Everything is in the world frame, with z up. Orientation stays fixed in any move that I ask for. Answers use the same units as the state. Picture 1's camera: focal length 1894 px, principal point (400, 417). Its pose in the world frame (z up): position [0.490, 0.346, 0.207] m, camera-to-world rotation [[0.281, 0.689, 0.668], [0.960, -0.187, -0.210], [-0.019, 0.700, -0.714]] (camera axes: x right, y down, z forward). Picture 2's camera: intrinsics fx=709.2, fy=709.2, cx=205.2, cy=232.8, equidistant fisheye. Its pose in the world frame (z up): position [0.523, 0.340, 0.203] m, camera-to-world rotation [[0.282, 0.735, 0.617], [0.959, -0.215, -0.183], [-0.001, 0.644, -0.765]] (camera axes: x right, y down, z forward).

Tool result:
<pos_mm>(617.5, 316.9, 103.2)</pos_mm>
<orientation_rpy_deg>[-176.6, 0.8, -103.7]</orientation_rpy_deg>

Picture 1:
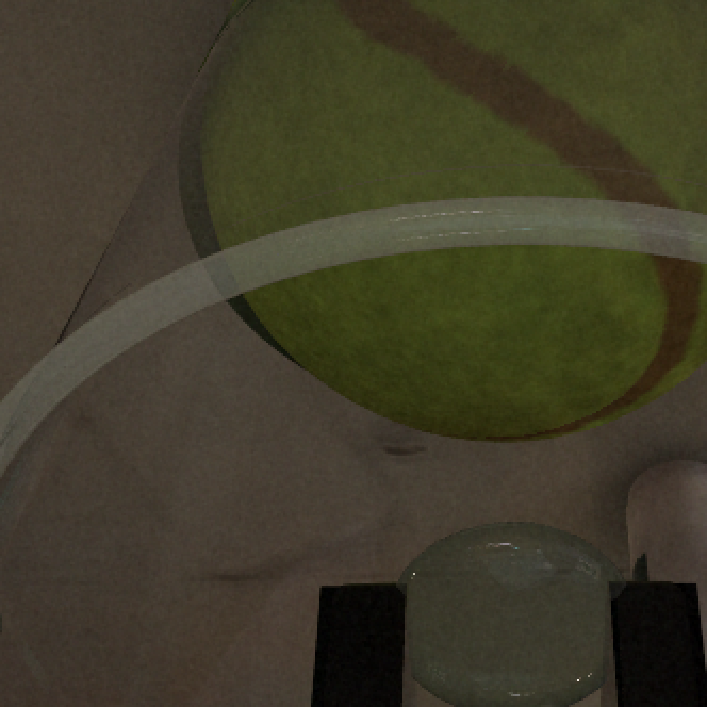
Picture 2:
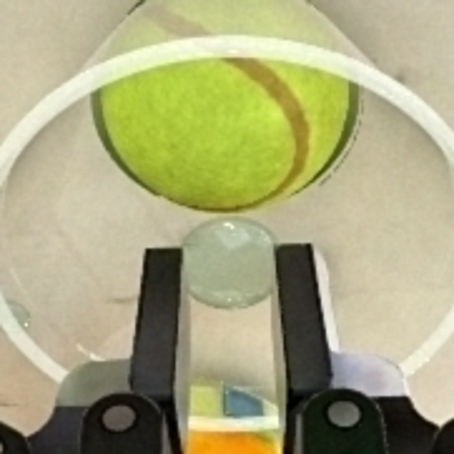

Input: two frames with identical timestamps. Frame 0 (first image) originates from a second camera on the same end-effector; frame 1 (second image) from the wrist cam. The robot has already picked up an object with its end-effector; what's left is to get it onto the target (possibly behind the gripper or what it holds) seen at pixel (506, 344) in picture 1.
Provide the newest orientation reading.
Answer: [-176.6, 0.8, -103.7]
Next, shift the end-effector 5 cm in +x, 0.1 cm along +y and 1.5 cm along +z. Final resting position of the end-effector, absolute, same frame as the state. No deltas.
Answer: (667.5, 317.9, 118.2)
